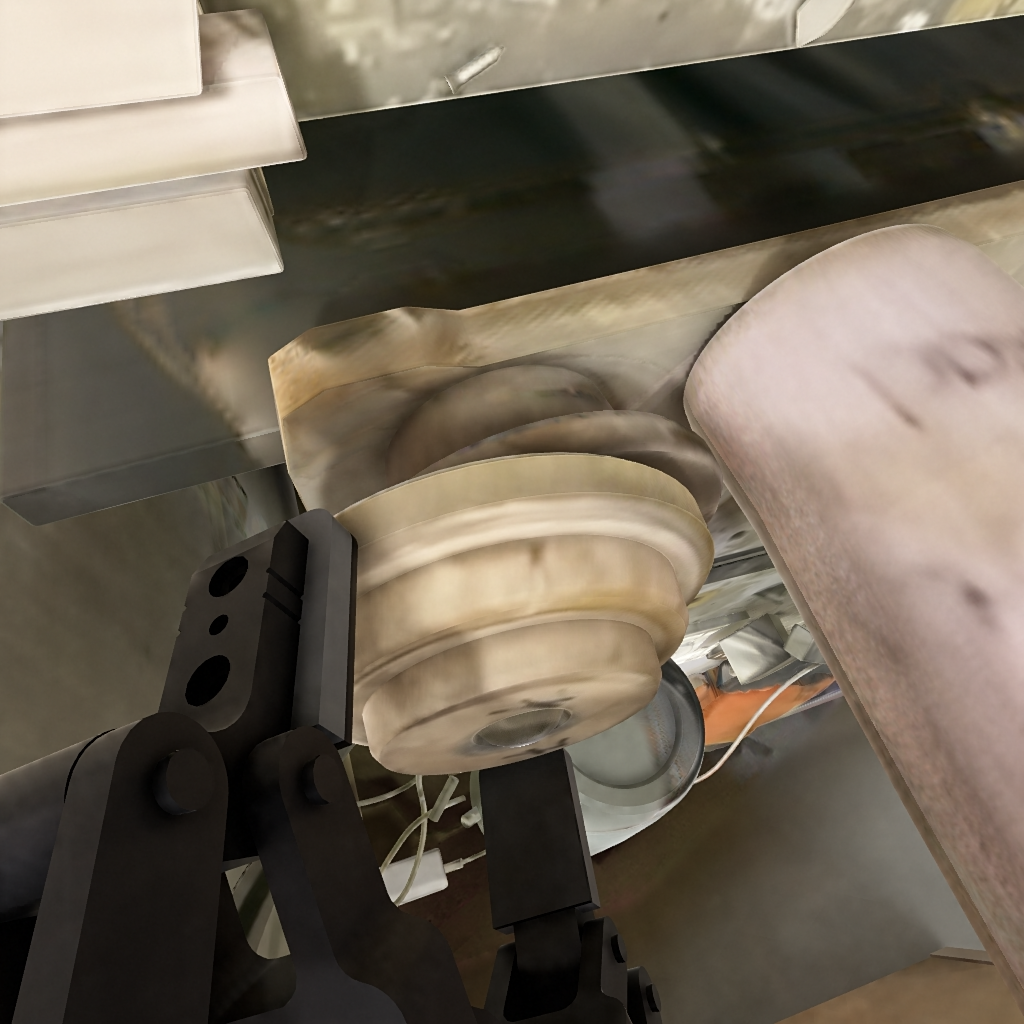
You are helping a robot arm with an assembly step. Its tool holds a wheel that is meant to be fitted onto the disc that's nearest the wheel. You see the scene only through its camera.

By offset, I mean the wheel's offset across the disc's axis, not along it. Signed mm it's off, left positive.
13.1 mm

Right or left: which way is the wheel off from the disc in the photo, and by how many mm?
Left, 13.1 mm

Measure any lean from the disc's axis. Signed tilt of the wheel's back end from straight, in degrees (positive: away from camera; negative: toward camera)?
-4°

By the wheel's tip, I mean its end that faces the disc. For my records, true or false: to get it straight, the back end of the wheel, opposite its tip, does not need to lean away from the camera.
False

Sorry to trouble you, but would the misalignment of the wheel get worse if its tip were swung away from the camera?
Yes

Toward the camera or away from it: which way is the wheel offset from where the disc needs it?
Toward

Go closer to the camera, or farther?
Farther.

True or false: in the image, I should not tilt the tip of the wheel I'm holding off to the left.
False
